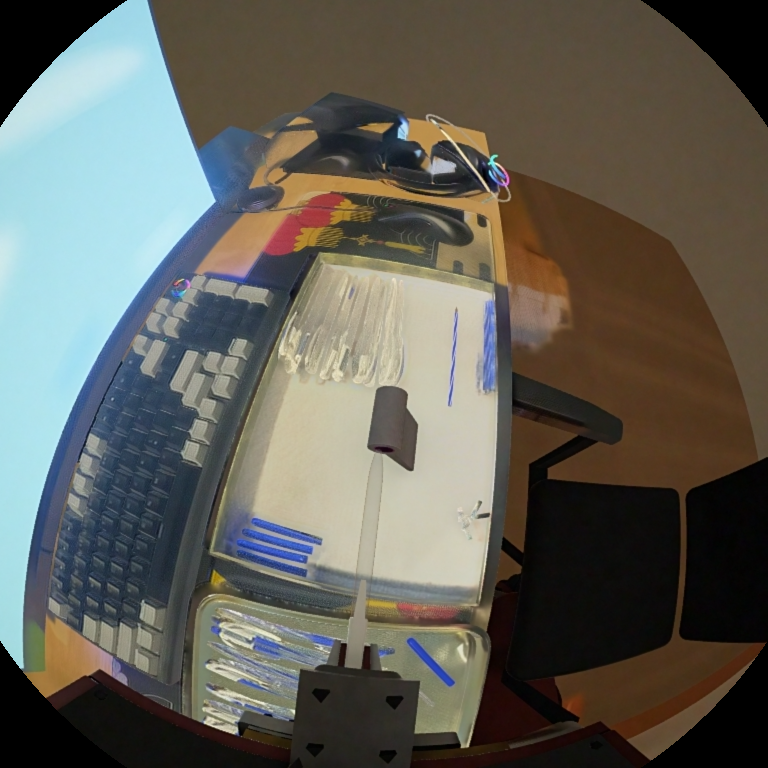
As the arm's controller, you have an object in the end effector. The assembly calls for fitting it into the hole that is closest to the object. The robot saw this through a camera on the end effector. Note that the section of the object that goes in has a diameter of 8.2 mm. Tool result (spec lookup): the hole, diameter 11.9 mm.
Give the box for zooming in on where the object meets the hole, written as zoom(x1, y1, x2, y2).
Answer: zoom(330, 400, 430, 500)
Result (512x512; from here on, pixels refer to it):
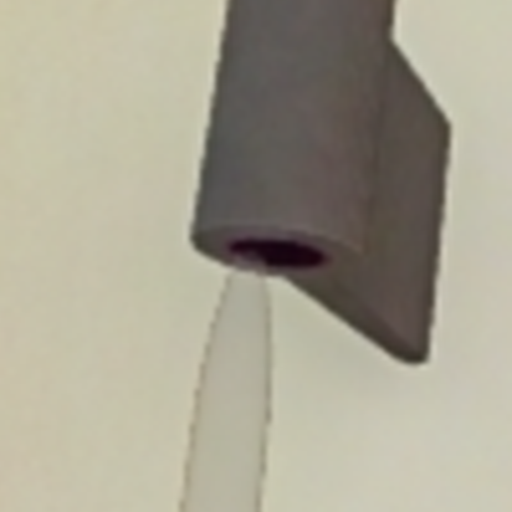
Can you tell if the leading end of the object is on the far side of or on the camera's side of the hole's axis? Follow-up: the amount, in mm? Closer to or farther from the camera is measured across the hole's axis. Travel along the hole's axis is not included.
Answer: Can't tell exactly from this view: probably between 12.0 mm to the camera's side and 2.0 mm to the camera's side. I'd look again from closer, or from another side.
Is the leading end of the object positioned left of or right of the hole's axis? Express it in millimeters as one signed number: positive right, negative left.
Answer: -3.3
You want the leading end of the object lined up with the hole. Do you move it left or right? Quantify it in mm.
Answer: Right, 3.3 mm
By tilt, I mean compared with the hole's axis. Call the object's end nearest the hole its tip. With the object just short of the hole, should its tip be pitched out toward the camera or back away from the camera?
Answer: Out toward the camera
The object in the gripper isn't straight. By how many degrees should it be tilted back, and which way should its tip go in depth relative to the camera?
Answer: 10.6°, tip toward the camera
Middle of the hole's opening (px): (277, 253)
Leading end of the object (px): (249, 258)
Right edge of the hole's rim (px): (325, 260)
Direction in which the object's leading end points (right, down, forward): [0.10, -0.77, 0.63]
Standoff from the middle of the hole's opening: 2.5 mm
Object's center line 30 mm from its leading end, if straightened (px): (214, 502)
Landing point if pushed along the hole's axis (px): (252, 239)
